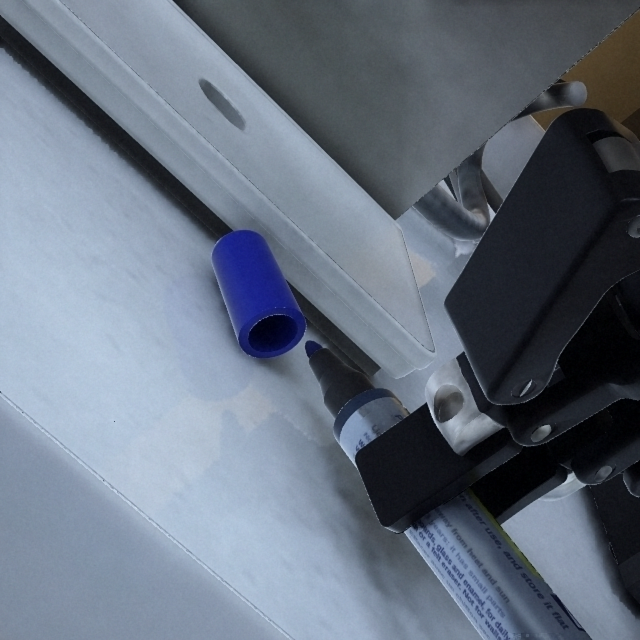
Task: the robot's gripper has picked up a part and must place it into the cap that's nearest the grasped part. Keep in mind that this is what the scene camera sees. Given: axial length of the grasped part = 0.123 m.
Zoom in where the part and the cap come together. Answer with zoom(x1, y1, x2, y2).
zoom(230, 230, 410, 410)
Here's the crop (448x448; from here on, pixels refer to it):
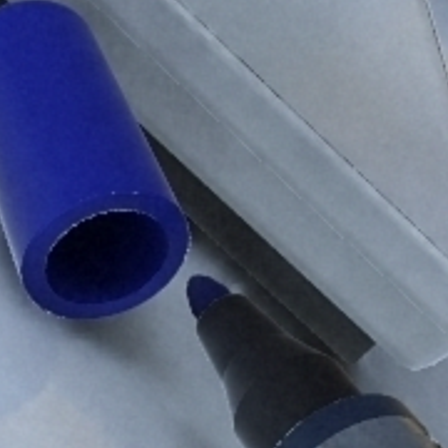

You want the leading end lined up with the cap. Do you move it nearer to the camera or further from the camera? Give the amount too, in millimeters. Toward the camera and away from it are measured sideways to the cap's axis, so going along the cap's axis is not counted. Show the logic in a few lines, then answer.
Leading end at (192, 278), cap at (106, 258)
Gap along the axis ≈ 4.2 mm
Pushed straight in, it lands at (180, 251)
Its miss has a component of 23.1 px further from the camera
Scale that way ≈ 6.35 px/mm
Offset = 23.1 / 6.35 = 3.6 mm
Answer: nearer, 3.6 mm

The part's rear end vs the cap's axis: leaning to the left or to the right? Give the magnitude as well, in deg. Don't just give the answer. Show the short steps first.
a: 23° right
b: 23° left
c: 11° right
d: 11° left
Leading end at (192, 278)
20 mm back along its center line: (284, 397)
If it were straight, that would be at (251, 412)
The difference has a component of 36.4 px to the right
At about 9.81 px/mm, that's 36.4 / 9.81 = 3.7 mm
Its rear end leans asin(3.7 / 20) = 11° that way, so its leading end points to the left
Answer: c
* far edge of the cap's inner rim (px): (124, 297)
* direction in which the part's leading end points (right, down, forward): [-0.48, -0.60, 0.65]
